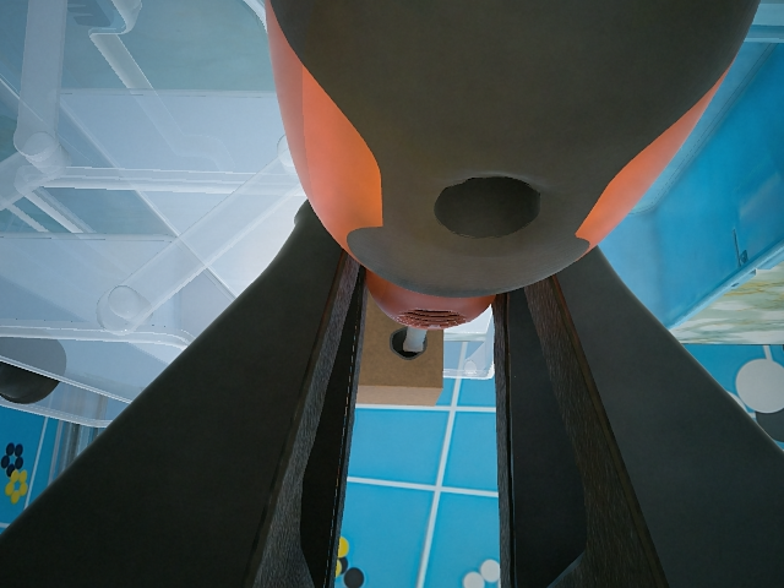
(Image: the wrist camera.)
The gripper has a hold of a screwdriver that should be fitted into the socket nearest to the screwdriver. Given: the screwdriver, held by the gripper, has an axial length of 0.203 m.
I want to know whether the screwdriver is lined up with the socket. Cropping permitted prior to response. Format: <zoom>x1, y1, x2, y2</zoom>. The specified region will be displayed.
<zoom>350, 280, 480, 410</zoom>
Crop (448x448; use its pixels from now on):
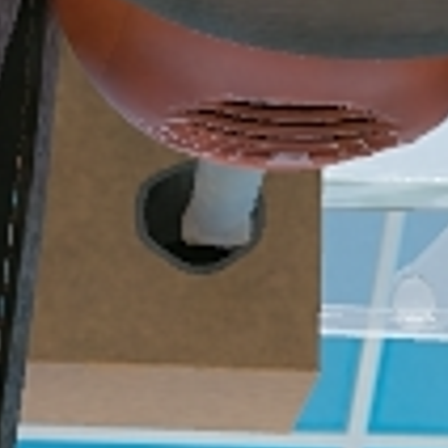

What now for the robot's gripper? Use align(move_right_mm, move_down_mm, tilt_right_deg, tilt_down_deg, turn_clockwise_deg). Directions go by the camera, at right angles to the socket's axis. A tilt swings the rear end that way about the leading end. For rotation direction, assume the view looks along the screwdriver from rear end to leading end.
align(-1.2, -2.8, 0, -4, 0)
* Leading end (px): (213, 241)
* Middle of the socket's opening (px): (199, 213)
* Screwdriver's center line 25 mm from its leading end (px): (222, 200)
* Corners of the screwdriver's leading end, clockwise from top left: (185, 234), (241, 237), (241, 248), (185, 245)
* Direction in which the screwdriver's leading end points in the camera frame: [0.00, 0.21, 0.98]
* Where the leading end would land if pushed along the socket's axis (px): (213, 243)
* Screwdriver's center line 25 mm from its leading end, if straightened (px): (222, 180)
